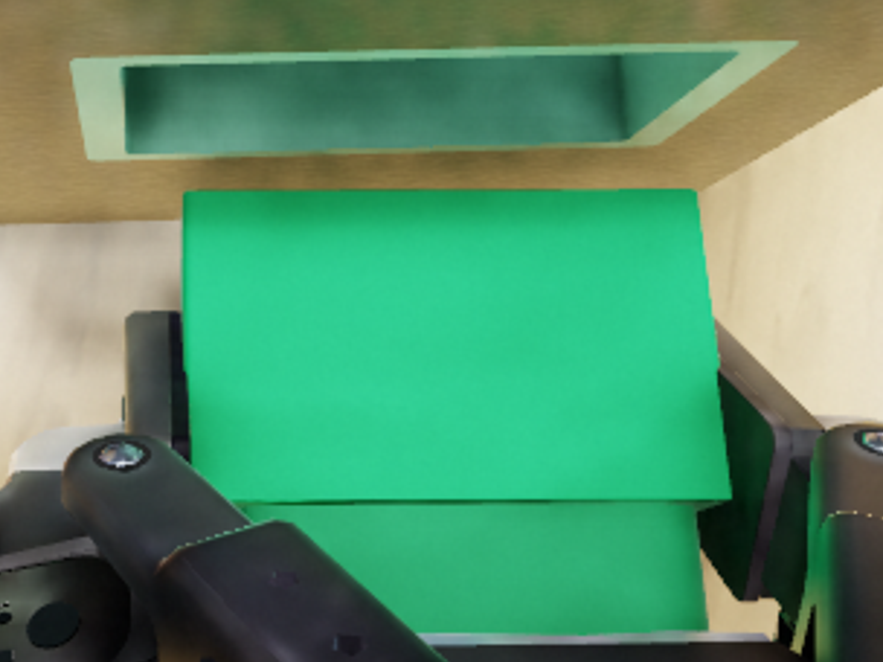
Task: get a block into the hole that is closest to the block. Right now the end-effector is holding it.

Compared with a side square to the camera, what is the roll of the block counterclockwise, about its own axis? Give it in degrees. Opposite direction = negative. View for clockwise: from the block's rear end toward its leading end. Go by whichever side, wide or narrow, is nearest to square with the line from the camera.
-12
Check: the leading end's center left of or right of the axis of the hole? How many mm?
1 mm right
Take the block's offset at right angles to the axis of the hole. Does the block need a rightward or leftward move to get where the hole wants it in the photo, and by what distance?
Leftward, 1 mm
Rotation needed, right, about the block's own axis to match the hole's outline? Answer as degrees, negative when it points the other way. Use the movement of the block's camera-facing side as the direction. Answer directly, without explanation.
1
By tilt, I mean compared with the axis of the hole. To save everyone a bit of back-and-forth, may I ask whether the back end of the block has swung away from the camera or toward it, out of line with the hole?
Toward
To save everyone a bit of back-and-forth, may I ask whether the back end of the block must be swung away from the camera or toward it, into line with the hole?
Away
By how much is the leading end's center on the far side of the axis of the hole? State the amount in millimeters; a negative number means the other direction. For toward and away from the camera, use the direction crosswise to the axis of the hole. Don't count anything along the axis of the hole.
26
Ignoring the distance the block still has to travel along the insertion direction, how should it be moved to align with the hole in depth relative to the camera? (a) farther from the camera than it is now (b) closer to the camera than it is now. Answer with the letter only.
b
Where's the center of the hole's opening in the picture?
[402, 108]
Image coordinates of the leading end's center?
[417, 232]
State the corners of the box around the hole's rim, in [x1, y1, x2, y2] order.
[119, 50, 743, 154]
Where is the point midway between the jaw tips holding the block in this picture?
[407, 365]
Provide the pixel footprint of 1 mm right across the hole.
8.9
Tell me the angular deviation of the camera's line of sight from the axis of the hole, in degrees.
72
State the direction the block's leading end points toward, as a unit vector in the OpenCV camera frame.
[-0.01, -0.96, 0.28]
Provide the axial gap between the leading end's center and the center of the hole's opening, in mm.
9
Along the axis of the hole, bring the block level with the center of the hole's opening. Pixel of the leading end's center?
[413, 166]
